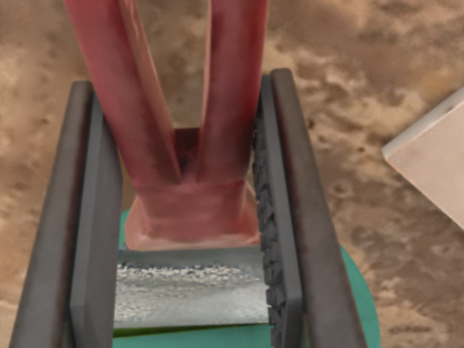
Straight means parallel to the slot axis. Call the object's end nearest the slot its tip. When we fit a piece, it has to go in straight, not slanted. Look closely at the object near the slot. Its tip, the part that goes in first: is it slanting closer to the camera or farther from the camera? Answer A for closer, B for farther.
B
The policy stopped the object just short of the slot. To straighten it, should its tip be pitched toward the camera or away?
Its tip should be pitched toward the camera.
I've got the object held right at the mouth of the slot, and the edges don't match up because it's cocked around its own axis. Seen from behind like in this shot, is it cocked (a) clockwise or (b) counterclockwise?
a
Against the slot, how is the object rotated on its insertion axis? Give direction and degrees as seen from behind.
Clockwise 3.8°
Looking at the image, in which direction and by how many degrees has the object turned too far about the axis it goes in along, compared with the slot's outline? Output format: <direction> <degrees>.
clockwise 3.8
